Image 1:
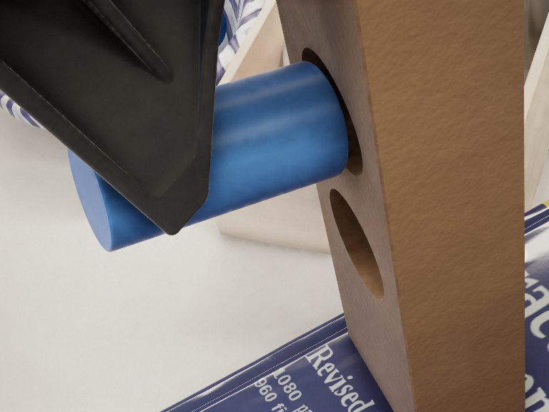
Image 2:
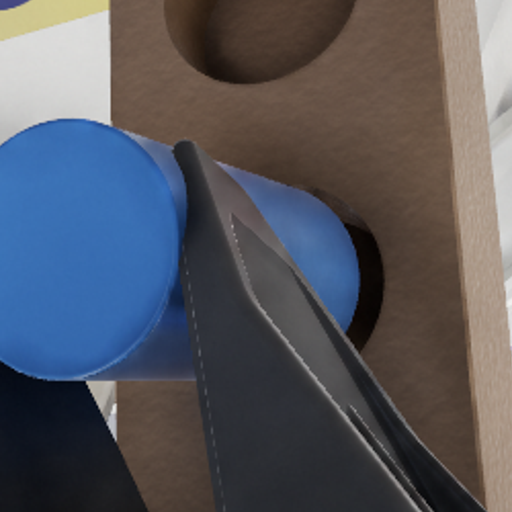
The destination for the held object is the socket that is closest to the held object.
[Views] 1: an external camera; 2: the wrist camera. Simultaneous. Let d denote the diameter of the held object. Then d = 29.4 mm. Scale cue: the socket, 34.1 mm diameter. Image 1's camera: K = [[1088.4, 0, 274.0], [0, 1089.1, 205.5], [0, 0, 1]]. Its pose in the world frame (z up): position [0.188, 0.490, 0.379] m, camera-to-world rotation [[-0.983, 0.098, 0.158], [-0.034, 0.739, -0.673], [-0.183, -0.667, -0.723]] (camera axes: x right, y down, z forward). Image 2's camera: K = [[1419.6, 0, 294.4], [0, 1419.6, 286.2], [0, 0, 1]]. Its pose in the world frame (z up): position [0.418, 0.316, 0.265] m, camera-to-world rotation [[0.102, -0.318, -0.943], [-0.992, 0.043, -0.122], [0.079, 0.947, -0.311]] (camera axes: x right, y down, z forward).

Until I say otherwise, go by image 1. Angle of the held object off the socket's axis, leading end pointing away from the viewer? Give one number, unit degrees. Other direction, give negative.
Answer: +11.3
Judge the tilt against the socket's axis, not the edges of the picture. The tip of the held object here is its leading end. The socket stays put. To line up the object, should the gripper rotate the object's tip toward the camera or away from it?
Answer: Rotate the tip 11.3° toward the camera.
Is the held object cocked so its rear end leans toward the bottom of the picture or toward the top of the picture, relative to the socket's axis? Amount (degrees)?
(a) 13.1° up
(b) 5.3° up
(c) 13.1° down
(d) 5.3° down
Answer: b
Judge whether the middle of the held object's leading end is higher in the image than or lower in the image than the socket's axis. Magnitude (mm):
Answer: 0.2 mm lower
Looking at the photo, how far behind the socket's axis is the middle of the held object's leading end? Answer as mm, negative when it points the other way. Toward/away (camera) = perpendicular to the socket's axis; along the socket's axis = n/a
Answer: +0.1
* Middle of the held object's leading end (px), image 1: [319, 118]
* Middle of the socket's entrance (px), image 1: [331, 112]
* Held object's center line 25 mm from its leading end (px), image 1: [227, 147]
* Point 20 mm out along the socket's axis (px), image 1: [257, 144]
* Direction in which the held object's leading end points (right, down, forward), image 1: [0.89, -0.30, 0.33]
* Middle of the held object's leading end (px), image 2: [268, 282]
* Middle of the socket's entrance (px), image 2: [275, 290]
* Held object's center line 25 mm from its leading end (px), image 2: [195, 270]
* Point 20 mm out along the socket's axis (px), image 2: [228, 251]
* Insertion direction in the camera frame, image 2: [0.32, 0.27, 0.91]
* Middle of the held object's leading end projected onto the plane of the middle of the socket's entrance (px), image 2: [275, 288]
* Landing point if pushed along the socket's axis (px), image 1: [331, 113]
